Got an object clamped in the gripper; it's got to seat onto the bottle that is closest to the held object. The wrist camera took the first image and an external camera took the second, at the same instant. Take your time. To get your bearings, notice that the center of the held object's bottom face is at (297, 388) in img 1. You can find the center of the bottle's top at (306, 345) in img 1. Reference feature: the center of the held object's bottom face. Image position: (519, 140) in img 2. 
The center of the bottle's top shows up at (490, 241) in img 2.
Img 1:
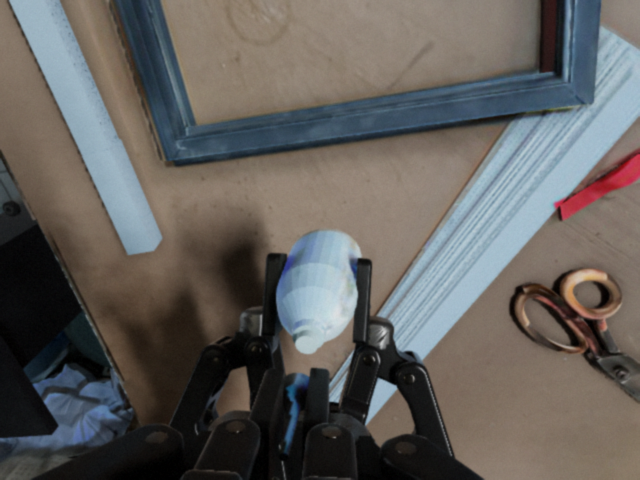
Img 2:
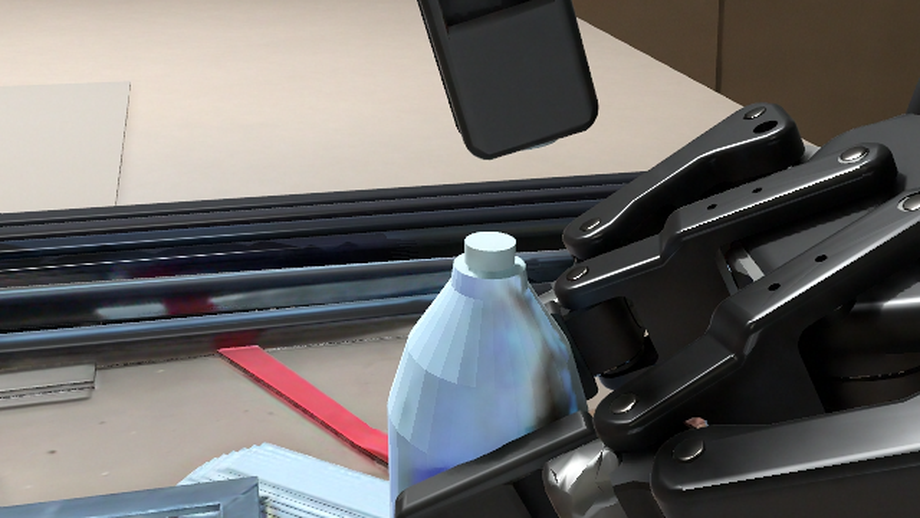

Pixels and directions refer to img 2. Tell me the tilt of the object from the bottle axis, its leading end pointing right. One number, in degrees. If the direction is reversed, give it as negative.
8
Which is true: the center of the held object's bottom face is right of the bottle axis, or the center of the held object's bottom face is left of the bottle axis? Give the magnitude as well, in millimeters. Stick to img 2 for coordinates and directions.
4.4 mm right
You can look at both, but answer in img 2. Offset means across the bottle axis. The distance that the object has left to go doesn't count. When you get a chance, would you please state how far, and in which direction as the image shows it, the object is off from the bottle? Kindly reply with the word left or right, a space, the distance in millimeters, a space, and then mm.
right 4.4 mm
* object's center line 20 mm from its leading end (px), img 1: (289, 427)
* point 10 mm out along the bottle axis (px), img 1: (302, 362)
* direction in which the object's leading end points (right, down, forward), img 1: [0.09, -0.32, 0.94]
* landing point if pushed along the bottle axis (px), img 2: (515, 242)
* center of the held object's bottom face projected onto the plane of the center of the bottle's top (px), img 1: (305, 353)
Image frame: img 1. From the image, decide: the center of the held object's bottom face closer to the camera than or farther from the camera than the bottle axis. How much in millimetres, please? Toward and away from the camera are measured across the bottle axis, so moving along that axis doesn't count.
4.4 mm farther
